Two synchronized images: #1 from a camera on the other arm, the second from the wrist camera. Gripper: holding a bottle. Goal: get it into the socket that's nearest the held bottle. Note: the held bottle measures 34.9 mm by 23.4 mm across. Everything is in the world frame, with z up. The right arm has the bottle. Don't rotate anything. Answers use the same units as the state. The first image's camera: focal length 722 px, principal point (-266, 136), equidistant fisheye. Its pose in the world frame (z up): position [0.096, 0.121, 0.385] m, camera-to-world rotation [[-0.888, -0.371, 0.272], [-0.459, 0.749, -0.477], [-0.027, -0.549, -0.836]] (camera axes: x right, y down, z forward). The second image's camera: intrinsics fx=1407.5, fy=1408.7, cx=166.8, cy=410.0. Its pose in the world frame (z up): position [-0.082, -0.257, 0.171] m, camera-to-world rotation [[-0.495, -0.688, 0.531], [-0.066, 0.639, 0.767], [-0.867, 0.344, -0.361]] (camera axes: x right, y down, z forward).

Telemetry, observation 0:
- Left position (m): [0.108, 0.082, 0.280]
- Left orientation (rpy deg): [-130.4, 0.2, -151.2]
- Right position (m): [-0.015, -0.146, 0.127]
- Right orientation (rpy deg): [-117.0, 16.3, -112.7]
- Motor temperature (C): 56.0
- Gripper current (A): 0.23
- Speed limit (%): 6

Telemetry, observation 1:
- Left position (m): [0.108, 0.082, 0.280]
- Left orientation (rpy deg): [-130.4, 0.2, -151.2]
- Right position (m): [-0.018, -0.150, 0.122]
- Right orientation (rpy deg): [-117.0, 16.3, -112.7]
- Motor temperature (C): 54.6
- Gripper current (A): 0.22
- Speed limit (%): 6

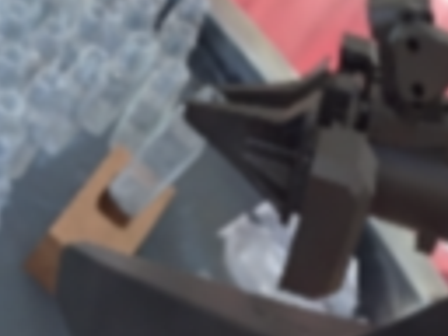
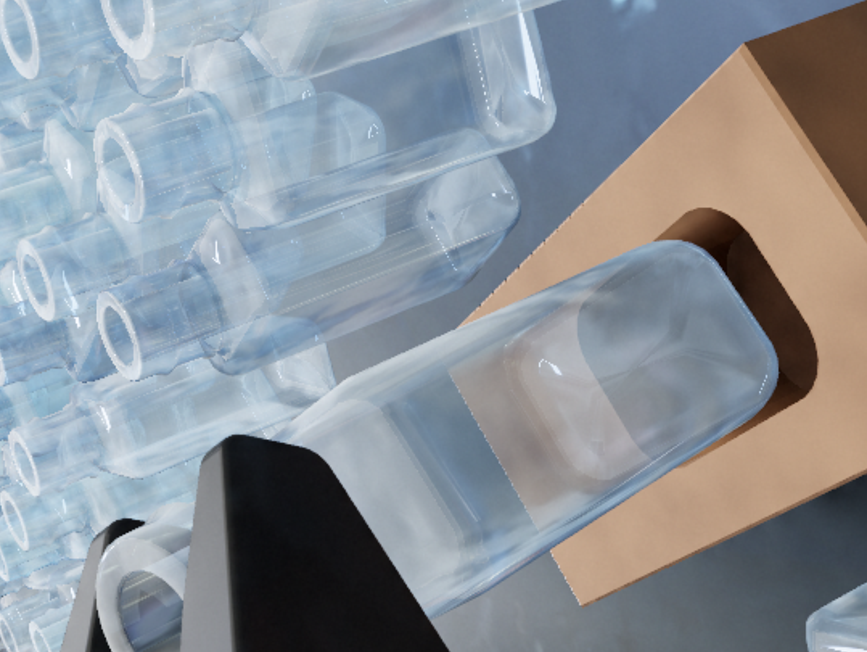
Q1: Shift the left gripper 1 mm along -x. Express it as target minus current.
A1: [-0.001, 0.000, 0.000]
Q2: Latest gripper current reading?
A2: 0.22 A
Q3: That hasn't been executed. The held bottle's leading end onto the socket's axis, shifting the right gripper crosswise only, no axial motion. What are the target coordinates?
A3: [-0.018, -0.150, 0.122]
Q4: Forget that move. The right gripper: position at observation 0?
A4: [-0.015, -0.146, 0.127]
